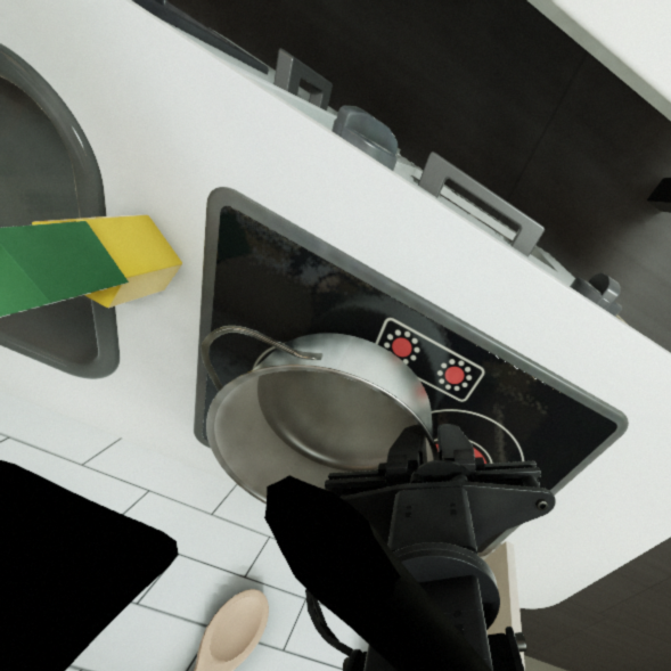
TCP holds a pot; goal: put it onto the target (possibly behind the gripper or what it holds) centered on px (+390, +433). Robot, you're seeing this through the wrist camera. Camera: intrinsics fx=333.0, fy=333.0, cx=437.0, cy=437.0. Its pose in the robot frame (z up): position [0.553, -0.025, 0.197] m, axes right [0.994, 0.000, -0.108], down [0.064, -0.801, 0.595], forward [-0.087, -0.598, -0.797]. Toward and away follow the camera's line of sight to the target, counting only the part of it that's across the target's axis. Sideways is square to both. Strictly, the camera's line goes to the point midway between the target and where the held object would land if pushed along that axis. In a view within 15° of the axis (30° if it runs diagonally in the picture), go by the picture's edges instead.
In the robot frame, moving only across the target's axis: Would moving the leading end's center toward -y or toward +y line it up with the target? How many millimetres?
29.4 mm -y
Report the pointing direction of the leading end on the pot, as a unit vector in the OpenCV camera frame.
[0.03, -0.67, 0.74]
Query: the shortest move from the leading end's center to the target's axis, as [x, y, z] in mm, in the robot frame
[21.9, -29.4, 0.0]
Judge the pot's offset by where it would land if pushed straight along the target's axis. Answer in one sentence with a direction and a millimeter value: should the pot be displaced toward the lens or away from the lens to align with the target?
It should be displaced 16.1 mm away from the lens.
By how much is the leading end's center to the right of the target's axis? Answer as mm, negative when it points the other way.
-32.9
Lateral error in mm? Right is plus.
-32.9 mm
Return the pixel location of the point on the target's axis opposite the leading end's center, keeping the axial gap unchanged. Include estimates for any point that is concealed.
(386, 444)
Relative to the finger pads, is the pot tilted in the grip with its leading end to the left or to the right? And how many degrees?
4° right
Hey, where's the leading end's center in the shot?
(349, 406)
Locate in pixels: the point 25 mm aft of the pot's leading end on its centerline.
(339, 432)
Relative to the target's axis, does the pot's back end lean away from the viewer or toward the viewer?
Away
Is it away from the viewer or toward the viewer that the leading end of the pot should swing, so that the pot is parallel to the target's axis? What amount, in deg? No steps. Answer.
3° away
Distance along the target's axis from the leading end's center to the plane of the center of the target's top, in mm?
13.7 mm
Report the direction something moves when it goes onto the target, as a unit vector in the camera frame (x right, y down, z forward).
[0.11, -0.59, 0.80]
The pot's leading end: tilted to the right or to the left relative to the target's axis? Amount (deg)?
7° left
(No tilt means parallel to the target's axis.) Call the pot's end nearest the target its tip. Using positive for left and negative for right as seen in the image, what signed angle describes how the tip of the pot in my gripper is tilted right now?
7°
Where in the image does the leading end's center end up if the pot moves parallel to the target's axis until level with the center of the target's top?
(355, 396)
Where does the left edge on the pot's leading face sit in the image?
(272, 377)
